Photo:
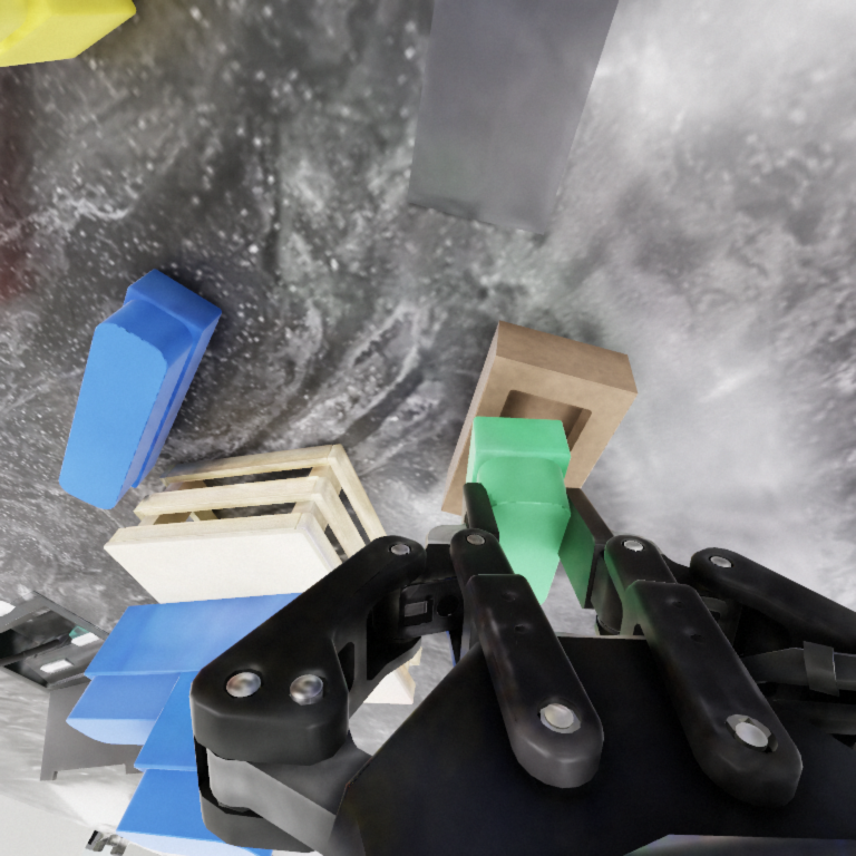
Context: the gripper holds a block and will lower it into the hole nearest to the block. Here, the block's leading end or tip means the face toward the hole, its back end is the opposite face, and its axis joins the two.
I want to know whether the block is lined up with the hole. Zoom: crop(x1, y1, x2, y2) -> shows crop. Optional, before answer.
crop(360, 320, 670, 630)
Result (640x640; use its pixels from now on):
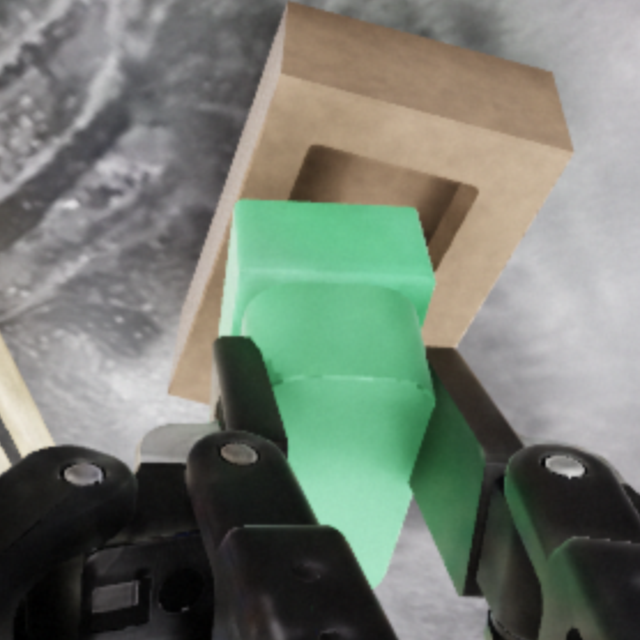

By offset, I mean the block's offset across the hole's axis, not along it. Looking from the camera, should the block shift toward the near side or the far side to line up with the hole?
Far side

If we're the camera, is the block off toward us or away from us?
toward us

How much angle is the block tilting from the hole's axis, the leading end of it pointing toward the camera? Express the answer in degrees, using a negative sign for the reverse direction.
1

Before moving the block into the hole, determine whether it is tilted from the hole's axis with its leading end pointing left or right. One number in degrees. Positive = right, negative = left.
-7

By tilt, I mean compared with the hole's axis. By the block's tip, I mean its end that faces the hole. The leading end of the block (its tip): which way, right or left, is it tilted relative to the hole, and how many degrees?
Left, 7°

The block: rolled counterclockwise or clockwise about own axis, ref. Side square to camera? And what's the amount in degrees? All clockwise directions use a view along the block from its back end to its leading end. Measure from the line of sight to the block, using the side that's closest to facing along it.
12° clockwise

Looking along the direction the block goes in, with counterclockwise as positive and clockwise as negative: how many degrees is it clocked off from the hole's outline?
10°
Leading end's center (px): (301,330)
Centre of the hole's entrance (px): (338,287)
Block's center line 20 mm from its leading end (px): (311,412)
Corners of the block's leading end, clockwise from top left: (234,197), (418,206), (356,438), (206,431)
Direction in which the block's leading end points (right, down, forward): [0.03, -0.65, 0.76]
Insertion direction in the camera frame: [0.15, -0.63, 0.76]
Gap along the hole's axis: 15.5 mm
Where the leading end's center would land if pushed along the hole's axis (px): (304,276)
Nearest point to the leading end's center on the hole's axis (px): (337,342)
